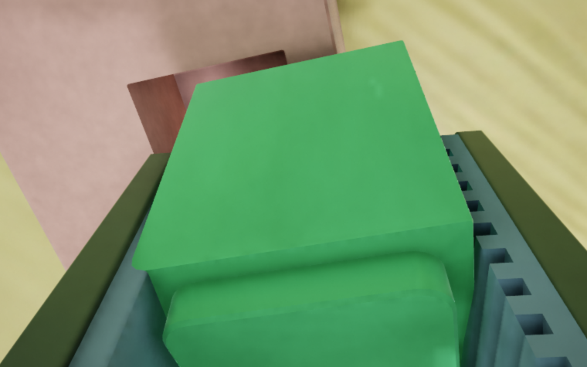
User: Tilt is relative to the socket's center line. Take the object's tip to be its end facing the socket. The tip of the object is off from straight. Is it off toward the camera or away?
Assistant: toward
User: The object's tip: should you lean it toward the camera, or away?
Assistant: away
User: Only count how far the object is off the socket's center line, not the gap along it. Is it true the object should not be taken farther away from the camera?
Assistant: No
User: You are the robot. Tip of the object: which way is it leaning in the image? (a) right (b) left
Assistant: b
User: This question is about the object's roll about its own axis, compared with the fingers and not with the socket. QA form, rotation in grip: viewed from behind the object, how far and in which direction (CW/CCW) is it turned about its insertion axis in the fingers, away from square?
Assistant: 8° CCW
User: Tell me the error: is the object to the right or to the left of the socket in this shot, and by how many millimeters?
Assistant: To the right, 16.4 millimeters
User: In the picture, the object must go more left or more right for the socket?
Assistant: More left
